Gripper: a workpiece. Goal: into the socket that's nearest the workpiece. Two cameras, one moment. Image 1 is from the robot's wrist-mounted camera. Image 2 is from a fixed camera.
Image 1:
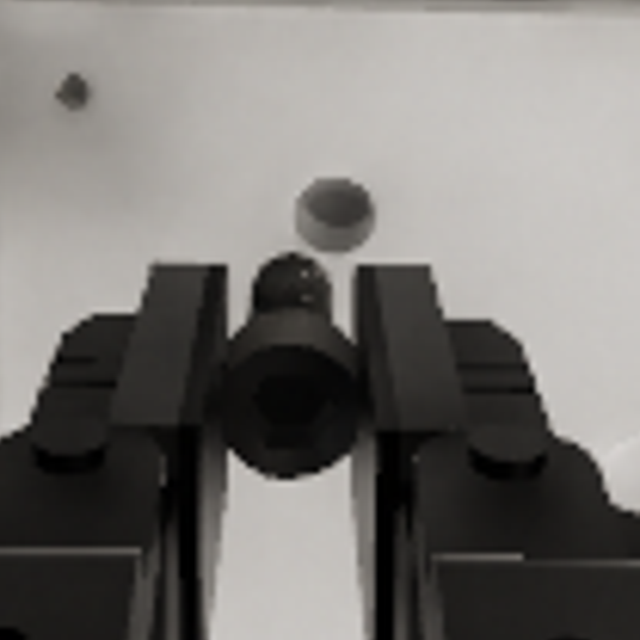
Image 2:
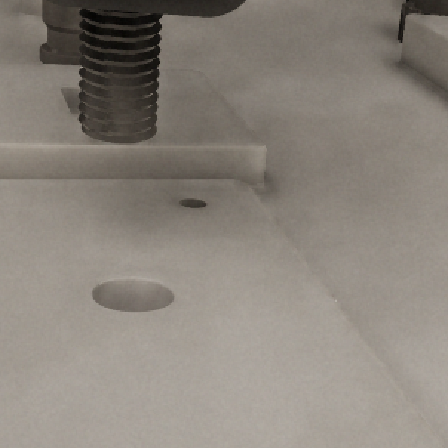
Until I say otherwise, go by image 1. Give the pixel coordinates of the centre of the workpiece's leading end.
(291, 290)
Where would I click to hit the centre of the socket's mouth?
(333, 216)
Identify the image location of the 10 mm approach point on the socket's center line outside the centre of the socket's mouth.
(326, 246)
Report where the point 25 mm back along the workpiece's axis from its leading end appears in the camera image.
(289, 396)
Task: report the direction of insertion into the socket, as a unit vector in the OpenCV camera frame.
[0.12, -0.24, 0.96]
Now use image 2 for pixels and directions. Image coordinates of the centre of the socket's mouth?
(133, 294)
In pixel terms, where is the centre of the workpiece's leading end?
(117, 128)
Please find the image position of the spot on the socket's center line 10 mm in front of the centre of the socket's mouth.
(135, 213)
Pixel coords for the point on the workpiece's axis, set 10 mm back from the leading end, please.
(120, 40)
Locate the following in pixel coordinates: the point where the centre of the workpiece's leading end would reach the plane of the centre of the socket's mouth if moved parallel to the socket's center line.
(114, 284)
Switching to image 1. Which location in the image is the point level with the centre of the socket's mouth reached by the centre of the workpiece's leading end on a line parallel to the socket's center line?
(307, 229)
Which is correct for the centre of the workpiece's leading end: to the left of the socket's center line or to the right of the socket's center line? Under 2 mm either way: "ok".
Left
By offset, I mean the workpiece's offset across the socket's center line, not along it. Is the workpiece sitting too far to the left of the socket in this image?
Yes
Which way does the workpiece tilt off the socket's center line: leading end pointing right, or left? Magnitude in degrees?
Left, 5°
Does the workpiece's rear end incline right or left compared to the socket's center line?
Right
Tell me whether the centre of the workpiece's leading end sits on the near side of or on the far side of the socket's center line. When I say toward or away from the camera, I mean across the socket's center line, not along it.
Far side
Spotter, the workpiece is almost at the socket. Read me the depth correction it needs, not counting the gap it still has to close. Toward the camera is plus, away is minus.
+2 mm
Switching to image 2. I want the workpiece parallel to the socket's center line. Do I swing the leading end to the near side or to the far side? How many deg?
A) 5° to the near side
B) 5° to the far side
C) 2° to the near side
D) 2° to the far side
A
